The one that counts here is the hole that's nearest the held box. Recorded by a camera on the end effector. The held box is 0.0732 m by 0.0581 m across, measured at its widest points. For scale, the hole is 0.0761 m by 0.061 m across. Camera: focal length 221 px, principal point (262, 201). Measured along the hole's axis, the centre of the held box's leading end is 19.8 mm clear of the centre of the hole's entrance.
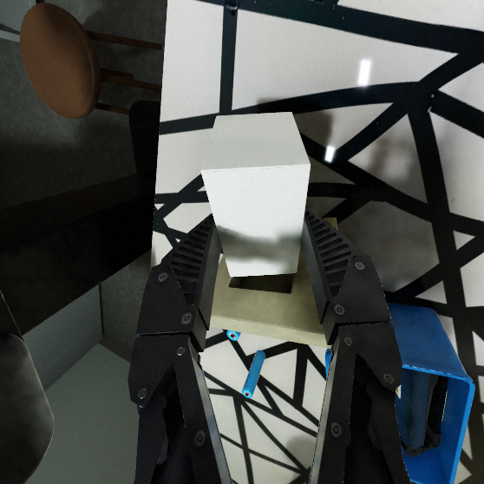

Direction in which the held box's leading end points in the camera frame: [0.04, 0.73, 0.68]
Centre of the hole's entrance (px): (267, 255)
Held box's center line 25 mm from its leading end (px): (260, 224)
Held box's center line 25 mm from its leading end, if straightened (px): (254, 223)
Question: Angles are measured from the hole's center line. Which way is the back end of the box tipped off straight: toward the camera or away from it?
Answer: The back end is tipped toward the camera.
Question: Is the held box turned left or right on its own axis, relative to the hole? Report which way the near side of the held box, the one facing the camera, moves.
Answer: Right
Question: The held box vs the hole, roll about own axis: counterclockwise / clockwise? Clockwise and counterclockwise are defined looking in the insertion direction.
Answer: Counterclockwise
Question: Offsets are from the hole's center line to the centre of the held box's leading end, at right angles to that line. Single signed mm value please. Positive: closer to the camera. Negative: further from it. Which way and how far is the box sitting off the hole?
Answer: -2.5
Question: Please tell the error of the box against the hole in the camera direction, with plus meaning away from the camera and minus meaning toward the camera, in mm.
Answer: +2.5 mm
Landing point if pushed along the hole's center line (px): (266, 253)
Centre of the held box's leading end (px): (261, 241)
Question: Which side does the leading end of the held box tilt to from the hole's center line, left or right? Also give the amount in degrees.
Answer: 10° left
